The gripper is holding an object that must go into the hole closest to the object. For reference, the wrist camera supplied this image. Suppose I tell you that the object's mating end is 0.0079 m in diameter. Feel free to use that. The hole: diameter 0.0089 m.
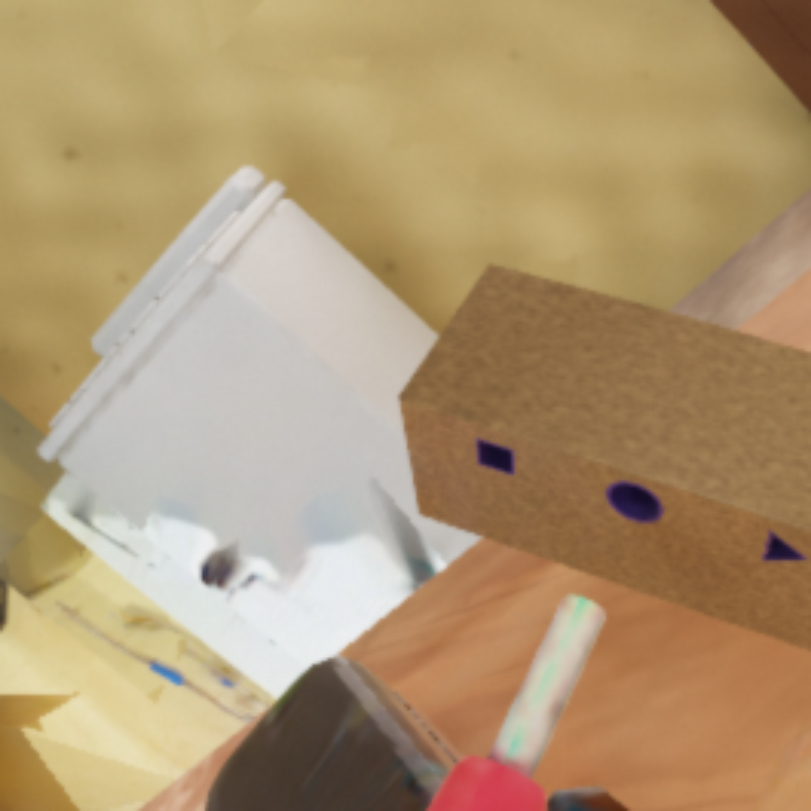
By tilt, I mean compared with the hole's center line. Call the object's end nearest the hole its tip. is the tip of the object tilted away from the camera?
no
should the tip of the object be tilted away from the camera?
yes
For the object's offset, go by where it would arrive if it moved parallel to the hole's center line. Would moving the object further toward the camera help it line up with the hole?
Yes
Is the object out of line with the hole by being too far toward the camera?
No
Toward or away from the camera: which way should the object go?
Toward the camera
